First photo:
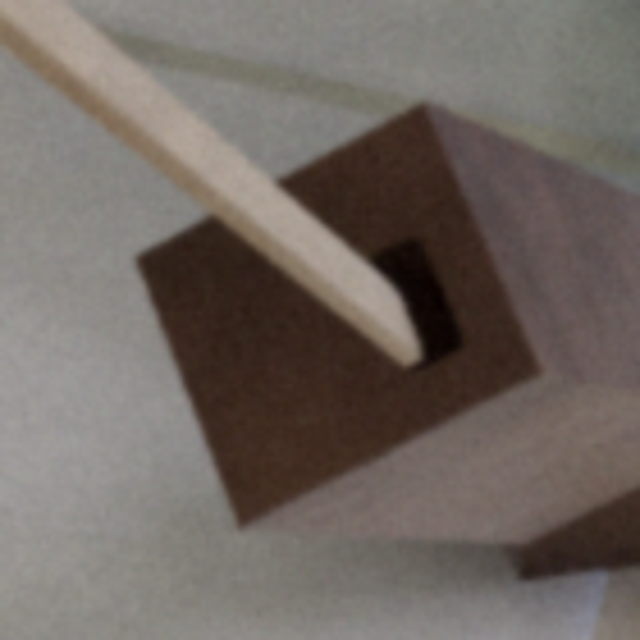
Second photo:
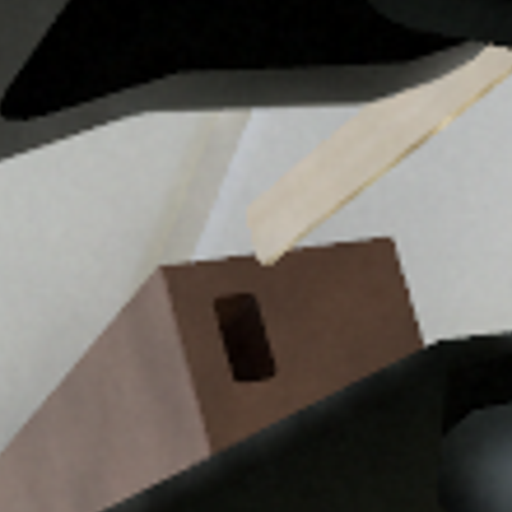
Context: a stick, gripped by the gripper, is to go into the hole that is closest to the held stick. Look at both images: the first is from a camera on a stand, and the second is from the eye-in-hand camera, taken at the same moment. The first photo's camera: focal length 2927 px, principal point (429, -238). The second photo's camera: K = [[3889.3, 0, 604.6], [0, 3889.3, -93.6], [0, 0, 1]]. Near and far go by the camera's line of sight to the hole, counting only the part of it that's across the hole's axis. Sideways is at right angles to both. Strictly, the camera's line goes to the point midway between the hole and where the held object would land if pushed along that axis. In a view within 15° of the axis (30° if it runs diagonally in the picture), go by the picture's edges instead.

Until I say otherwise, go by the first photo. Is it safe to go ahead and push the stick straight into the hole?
Not yet. Tilt the stick's back end 10° toward the bottom of the picture, pivoting on its leading end. Move the stick 1.5 mm toward the top of the picture and 4.3 mm further from the camera. Then slide it straight in.
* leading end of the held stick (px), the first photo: (401, 328)
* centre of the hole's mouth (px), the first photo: (414, 303)
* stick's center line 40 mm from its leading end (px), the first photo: (101, 79)
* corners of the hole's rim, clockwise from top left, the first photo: (362, 261), (417, 232), (466, 346), (410, 375)
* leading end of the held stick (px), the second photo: (258, 235)
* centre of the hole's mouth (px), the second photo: (244, 337)
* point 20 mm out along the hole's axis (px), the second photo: (337, 237)
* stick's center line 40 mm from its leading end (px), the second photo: (432, 93)
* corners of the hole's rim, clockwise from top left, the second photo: (210, 297), (254, 291), (278, 378), (234, 384)
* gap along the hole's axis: 12.2 mm
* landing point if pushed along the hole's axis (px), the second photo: (204, 296)
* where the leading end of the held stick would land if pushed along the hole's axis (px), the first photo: (475, 345)
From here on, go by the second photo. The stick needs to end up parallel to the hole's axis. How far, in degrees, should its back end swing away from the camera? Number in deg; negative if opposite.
10
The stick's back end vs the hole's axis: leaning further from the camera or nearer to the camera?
nearer
